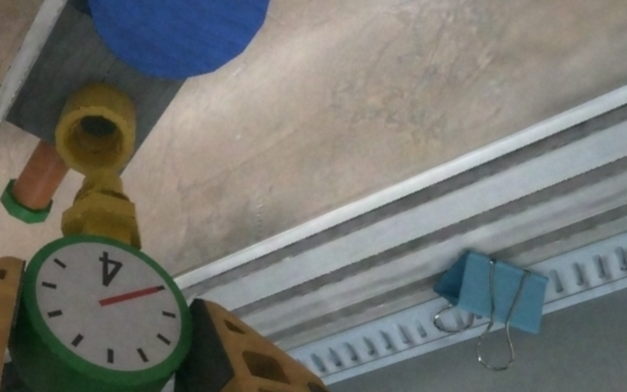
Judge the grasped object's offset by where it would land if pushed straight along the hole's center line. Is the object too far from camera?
Yes
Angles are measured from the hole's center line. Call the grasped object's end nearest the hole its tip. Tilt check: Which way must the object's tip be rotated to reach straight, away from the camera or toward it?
The tip must be rotated 6° away from the camera.
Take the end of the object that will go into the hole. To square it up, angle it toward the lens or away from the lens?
Away from the lens
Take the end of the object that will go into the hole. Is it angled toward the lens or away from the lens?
Toward the lens
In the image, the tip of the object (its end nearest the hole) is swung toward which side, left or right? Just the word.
left
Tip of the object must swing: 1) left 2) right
2
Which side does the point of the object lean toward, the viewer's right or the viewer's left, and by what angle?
The viewer's left, 5°
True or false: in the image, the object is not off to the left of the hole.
True
